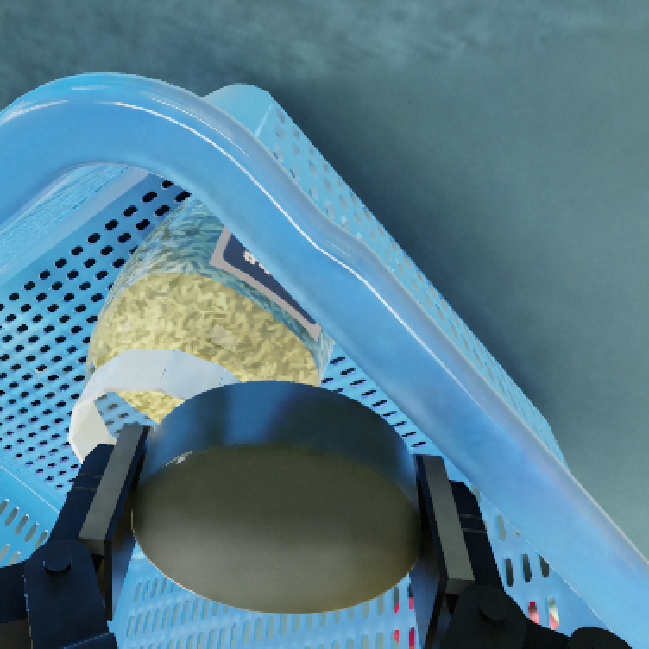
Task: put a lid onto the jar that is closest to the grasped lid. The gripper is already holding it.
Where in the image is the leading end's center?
(279, 471)
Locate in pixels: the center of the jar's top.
(163, 458)
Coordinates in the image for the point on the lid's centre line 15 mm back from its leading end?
(274, 530)
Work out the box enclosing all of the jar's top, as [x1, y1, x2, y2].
[69, 386, 262, 521]
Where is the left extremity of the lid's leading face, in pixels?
(148, 442)
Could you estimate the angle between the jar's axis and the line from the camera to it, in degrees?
57 degrees
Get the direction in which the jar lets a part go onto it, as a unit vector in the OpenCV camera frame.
[0.21, -0.53, 0.82]
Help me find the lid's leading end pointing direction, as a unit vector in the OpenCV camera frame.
[0.08, -0.54, 0.84]
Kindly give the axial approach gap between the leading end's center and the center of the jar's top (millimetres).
11.2 mm
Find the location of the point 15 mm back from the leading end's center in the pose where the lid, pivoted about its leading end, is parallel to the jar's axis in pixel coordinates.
(265, 528)
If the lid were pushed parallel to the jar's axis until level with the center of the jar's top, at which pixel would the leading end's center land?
(287, 434)
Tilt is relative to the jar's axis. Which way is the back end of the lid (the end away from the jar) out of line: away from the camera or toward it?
Toward it
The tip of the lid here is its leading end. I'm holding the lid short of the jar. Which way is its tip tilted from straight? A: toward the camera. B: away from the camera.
B
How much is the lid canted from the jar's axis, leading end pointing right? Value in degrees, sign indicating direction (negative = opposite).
-7
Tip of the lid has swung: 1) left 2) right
1
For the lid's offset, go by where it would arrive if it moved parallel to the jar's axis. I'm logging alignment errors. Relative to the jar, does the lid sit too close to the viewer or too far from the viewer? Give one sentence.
It sits too close to the viewer.
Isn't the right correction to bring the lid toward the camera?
No
